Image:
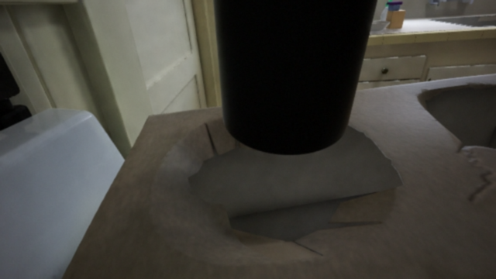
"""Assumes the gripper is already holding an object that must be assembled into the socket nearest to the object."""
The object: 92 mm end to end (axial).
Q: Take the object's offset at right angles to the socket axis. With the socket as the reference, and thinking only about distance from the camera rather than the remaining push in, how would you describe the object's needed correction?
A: Closer to the camera

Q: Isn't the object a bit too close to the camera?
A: No

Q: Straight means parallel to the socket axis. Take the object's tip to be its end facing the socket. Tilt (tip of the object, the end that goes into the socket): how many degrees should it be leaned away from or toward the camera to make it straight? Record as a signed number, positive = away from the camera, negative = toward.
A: -9°

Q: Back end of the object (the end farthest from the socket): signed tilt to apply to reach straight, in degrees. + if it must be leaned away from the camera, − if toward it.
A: 9°

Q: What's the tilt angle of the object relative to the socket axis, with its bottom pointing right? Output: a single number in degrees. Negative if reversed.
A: -4

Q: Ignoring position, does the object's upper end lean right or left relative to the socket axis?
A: right

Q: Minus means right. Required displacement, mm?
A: 5.8 mm

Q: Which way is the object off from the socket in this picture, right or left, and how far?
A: Right, 5.8 mm

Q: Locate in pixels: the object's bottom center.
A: (283, 117)

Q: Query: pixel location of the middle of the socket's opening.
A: (267, 157)

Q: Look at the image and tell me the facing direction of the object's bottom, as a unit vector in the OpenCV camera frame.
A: [0.03, 0.79, 0.61]

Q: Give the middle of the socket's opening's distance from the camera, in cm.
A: 8.8 cm

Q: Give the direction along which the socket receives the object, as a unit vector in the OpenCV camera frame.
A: [0.08, 0.87, 0.48]

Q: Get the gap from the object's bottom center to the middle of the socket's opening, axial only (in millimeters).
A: 13.1

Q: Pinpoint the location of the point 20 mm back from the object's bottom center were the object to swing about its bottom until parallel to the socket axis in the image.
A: (282, 56)

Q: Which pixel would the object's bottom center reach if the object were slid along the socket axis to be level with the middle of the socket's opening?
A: (283, 150)
